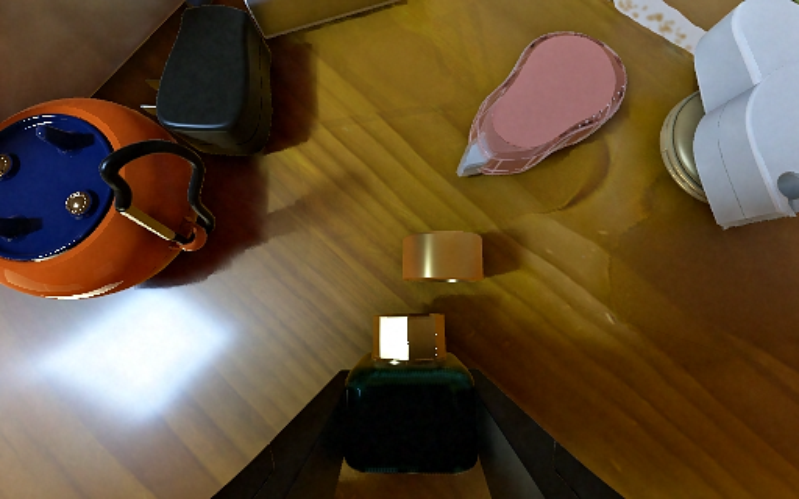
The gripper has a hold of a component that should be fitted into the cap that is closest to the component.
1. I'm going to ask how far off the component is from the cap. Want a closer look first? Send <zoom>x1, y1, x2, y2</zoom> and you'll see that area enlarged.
<zoom>270, 220, 520, 470</zoom>
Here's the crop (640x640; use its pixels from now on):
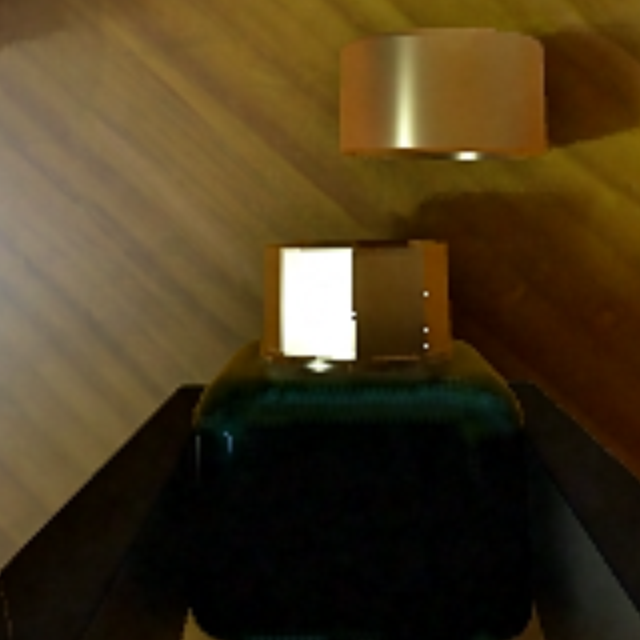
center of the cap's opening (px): (440, 156)
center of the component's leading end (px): (354, 241)
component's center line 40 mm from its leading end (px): (358, 556)
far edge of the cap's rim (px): (436, 159)
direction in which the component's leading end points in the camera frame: [-0.01, -0.98, 0.20]
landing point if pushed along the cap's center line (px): (355, 154)
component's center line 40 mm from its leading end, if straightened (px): (352, 549)
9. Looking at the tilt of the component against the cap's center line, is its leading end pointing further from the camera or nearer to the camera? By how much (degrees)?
further, 3°
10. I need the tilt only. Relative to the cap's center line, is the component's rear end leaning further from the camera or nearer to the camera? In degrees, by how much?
nearer, 3°
